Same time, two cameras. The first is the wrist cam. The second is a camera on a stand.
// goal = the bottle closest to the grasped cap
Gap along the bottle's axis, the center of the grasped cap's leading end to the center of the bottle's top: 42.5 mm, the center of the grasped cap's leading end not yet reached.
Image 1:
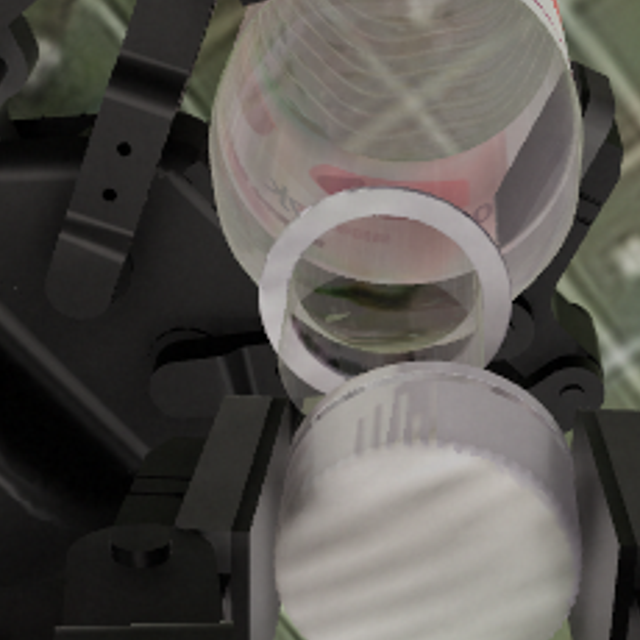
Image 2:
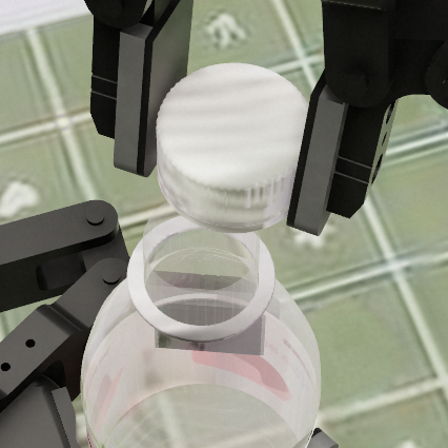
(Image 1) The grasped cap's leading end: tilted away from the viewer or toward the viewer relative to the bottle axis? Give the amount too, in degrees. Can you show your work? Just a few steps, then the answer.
If it were straight, the grasped cap would be seen about 36° from end-on
It's seen about 35° from end-on
Its rear end leans 36 - 35 = 1° toward the viewer, so its leading end points away from the viewer
Answer: 1 degree away
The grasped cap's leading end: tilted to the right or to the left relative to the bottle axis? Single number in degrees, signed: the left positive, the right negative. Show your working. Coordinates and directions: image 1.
Leading end at (429, 485)
10 mm back along its center line: (428, 541)
If it were straight, that would be at (428, 542)
The difference has a component of 0.4 px to the left
At about 9.75 px/mm, that's 0.4 / 9.75 = 0.0 mm
Its rear end leans asin(0.0 / 10) = 0° that way
Answer: 0
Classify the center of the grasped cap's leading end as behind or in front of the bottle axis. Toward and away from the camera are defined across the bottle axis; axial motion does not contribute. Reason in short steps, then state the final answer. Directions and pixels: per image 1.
Image 1: leading end at (429, 485), bottle at (385, 303)
Image 2: leading end at (233, 169), bottle at (201, 275)
Let g be the gap along the axis, d the offset away from image 1's camera, and s the offset to the right in image 1
s ≈ 6.2 mm
In image 1 it looks 19.1 mm out along the axis: 0.49 g + 0.87 d - 0.03 s = 19.1
In image 2 it looks 21.5 mm out along the axis: 0.52 g - 0.8 d - 0.31 s = 21.5
Solving: g = 42.4 mm, d = -1.7 mm
Answer: in front
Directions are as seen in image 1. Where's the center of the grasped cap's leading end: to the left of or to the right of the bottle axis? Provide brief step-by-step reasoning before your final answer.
Leading end at (429, 485), bottle at (385, 303)
Gap along the axis ≈ 42.5 mm
Pushed straight on, it lands at (433, 293)
Its miss has a component of 47.4 px to the right
Scale that way ≈ 7.63 px/mm
Offset = 47.4 / 7.63 = 6.2 mm
Answer: right
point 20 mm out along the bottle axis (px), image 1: (379, 385)
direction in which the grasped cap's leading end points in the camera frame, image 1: [0.07, -0.49, 0.87]
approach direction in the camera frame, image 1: [0.06, -0.51, 0.86]
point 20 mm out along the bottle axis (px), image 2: (201, 226)
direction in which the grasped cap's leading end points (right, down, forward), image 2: [-0.05, 0.52, 0.85]
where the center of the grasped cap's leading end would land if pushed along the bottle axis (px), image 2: (230, 277)
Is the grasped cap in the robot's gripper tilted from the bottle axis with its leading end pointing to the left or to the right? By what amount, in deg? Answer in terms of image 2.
0 degrees
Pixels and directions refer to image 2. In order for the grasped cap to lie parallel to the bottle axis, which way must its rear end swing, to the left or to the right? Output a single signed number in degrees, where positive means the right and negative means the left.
0
